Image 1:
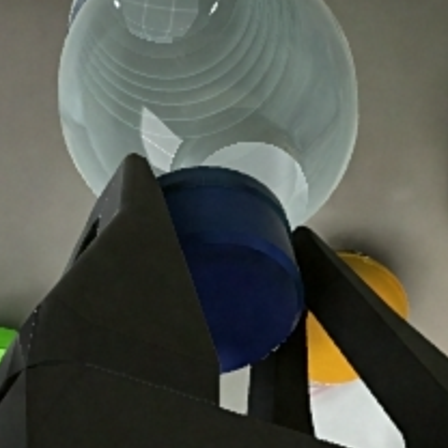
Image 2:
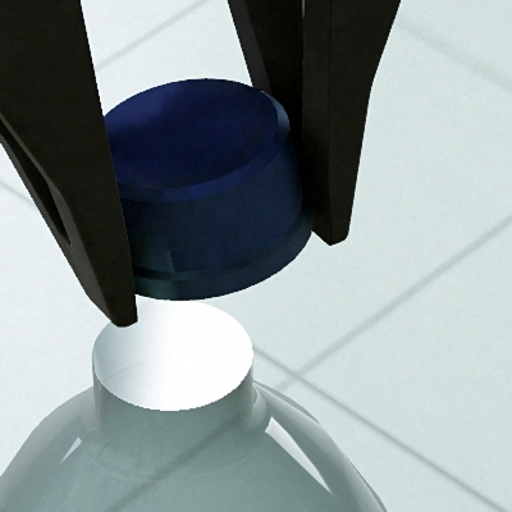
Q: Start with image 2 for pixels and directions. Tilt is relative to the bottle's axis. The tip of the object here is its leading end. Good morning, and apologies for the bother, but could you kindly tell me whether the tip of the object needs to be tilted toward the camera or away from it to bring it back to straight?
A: Away
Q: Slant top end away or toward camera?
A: toward
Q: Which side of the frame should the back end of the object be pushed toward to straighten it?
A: Right
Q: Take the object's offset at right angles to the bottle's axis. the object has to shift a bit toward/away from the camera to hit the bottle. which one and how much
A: toward, 10 mm
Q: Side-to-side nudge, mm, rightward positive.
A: -6 mm
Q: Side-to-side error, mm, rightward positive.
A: 6 mm
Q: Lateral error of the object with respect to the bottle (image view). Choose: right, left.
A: Right
